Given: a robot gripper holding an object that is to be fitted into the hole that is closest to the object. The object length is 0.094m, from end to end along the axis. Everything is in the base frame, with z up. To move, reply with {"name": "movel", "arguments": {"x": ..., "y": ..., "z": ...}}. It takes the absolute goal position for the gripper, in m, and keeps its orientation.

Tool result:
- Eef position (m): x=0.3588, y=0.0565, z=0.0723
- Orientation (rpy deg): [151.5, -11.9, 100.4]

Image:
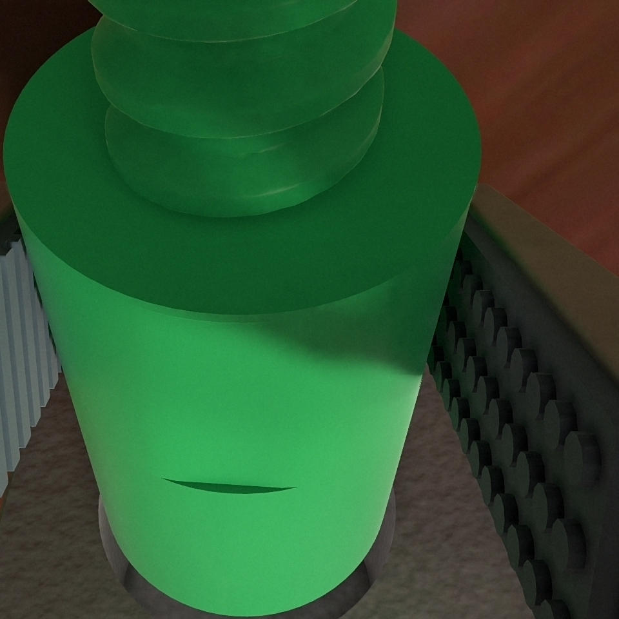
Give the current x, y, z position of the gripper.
x=0.3588, y=0.0565, z=0.0723
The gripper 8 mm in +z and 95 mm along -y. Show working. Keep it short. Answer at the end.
Now at x=0.3588, y=0.0565, z=0.0723
Move by x=0.0000, y=-0.0950, z=0.0080
x: 0.3588 + 0.0000 = 0.3588
y: 0.0565 - 0.0950 = -0.0385
z: 0.0723 + 0.0080 = 0.0803
Final answer: {"name": "movel", "arguments": {"x": 0.3588, "y": -0.0385, "z": 0.0803}}
